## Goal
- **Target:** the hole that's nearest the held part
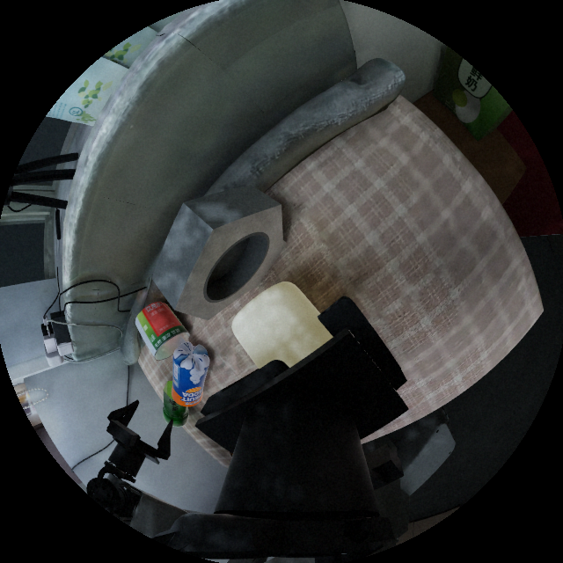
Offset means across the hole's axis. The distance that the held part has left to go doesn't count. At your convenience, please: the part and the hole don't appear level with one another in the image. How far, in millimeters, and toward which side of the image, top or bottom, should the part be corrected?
Toward the top, 10.1 mm
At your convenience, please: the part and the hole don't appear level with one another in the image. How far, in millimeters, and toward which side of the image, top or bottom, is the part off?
Toward the bottom, 10.1 mm
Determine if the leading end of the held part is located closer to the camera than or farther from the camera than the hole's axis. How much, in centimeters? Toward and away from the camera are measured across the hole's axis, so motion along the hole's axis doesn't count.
Hard to tell from this view: probably between 0.30 cm farther and 1.40 cm farther. A closer look or another angle would help.
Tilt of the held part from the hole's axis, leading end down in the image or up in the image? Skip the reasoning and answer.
up
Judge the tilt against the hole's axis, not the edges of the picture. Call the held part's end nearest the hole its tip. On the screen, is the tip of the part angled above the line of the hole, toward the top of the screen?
Yes
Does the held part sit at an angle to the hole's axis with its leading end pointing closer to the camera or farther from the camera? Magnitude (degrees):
farther, 1°
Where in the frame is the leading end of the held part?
[260, 303]
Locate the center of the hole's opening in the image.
[239, 269]
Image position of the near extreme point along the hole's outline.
[225, 254]
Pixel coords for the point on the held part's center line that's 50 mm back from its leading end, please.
[294, 346]
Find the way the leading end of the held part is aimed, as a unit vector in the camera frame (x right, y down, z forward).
[-0.62, -0.75, 0.25]
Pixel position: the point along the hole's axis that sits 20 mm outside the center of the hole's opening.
[253, 282]
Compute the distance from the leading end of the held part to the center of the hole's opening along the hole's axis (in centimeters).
3.70 cm
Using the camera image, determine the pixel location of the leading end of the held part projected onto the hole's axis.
[266, 294]
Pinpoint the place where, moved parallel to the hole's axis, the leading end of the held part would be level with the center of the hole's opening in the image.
[233, 278]
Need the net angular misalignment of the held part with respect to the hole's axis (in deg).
10°
